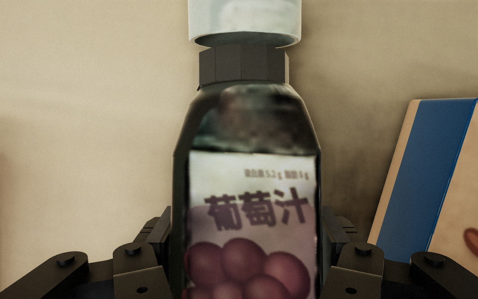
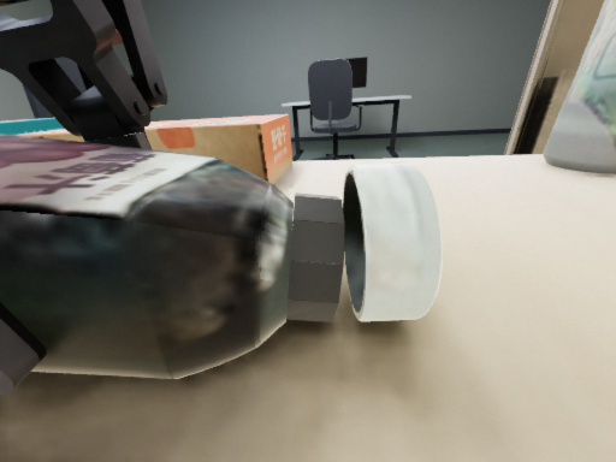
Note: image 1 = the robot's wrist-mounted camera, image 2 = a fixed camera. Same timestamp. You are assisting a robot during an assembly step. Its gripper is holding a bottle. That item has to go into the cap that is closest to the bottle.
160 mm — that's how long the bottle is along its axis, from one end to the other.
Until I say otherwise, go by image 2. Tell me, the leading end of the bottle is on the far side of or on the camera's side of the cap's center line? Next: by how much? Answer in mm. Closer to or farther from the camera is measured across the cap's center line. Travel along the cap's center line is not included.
Far side, 4.0 mm

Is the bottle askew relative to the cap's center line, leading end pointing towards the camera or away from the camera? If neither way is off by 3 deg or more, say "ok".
Away

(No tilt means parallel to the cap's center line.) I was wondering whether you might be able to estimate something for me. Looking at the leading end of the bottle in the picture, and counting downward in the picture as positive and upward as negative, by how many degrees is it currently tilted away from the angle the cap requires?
+7°

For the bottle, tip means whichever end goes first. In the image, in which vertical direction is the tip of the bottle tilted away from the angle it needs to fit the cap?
Down

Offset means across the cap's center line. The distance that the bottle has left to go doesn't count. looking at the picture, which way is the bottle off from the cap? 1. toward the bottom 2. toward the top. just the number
1

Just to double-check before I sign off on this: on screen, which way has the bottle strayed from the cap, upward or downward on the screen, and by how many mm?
Downward, 4.4 mm
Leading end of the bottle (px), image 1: x=242, y=58
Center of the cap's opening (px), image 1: x=244, y=41
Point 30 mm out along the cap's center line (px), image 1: x=244, y=119
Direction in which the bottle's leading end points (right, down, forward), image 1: [-0.01, -1.00, 0.03]
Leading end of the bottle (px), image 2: x=332, y=257
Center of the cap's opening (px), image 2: x=351, y=241
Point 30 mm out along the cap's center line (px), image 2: x=248, y=246
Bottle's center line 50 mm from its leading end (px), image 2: x=162, y=244
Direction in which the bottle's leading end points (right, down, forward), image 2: [1.00, 0.08, 0.05]
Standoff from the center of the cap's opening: 5.5 mm
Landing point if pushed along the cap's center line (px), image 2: x=350, y=257
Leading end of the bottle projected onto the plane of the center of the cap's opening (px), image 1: x=242, y=44
